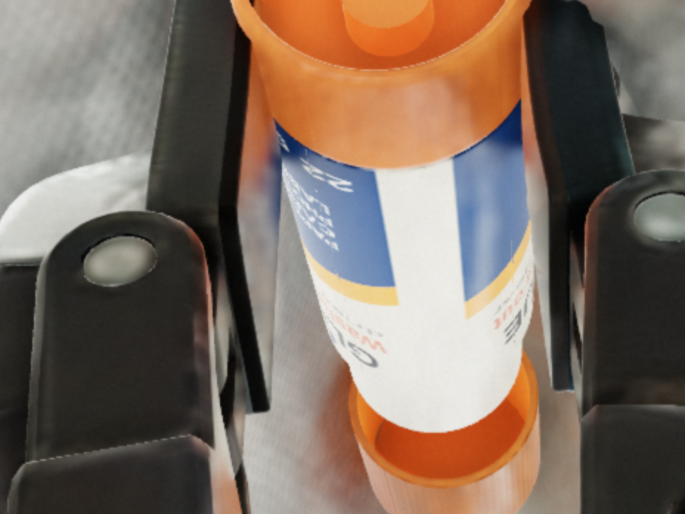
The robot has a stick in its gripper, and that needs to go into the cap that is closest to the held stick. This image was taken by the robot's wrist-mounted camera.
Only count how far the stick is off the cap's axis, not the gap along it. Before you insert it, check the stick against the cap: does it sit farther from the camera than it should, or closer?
Farther
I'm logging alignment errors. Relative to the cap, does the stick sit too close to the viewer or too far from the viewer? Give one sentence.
It sits too far from the viewer.
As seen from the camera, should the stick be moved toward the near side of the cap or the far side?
near
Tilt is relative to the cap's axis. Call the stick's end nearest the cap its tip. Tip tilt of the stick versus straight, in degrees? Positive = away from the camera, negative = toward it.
+4.5°
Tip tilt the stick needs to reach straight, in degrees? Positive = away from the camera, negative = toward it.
-4.5°
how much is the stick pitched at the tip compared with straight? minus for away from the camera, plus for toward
-4.5°
